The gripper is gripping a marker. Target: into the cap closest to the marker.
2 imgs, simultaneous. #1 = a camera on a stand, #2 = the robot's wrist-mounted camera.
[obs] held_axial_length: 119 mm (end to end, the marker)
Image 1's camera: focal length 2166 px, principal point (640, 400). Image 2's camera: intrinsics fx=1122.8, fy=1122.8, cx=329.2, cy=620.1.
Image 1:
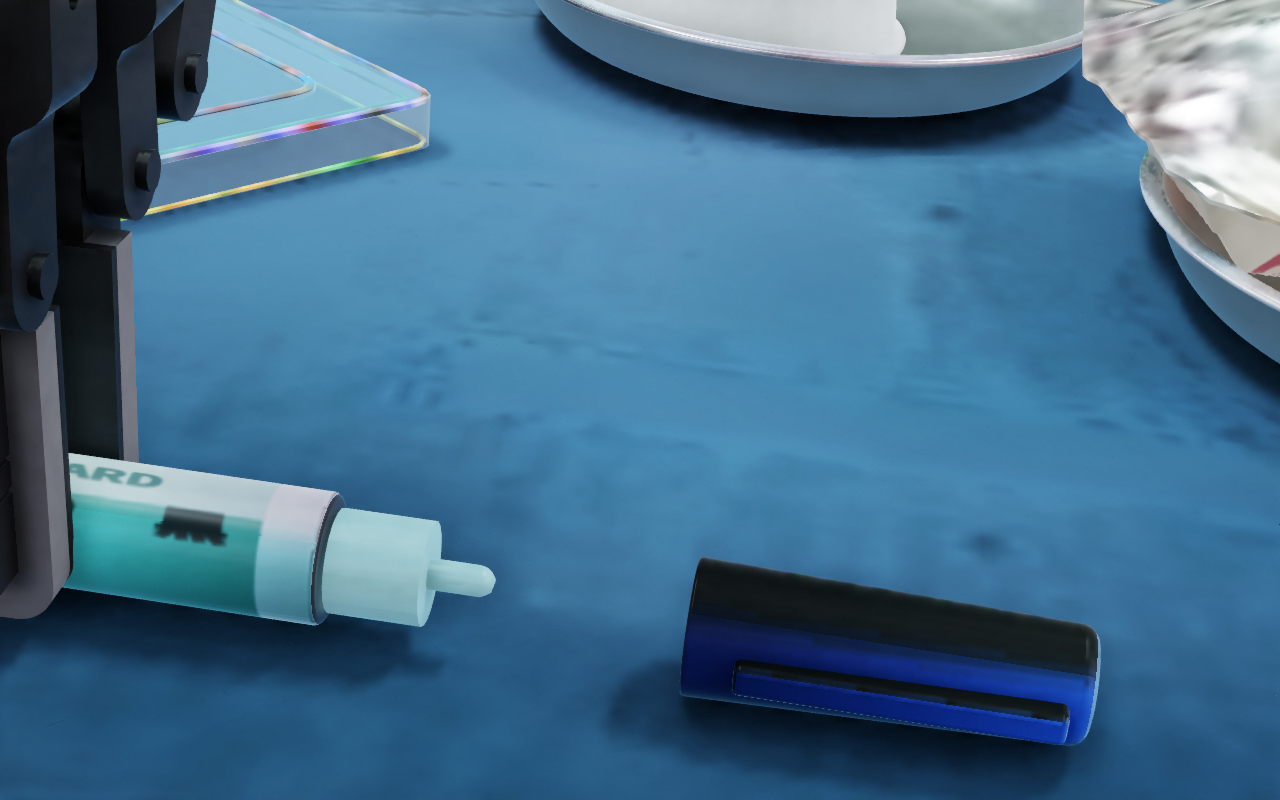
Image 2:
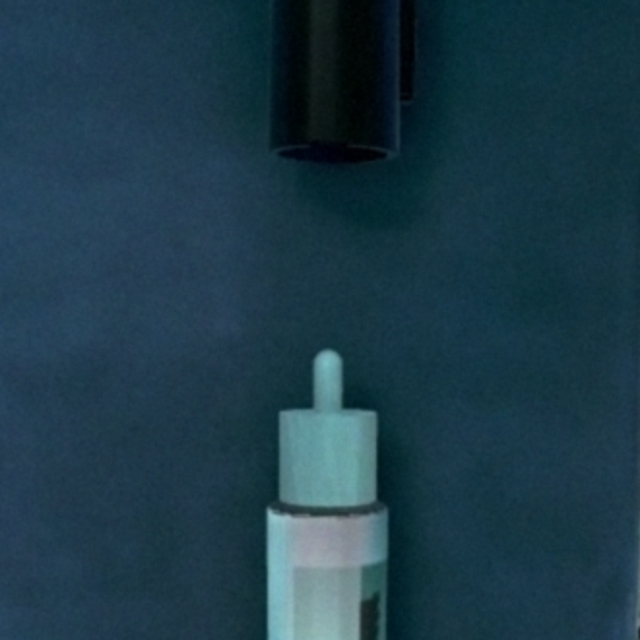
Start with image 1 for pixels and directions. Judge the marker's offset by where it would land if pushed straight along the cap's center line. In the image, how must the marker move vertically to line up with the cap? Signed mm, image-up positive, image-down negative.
-1.5 mm

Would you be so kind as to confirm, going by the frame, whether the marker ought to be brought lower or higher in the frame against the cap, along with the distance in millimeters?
Lower, 1.5 mm

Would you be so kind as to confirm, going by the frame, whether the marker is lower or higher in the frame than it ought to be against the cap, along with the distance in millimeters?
Higher, 1.5 mm
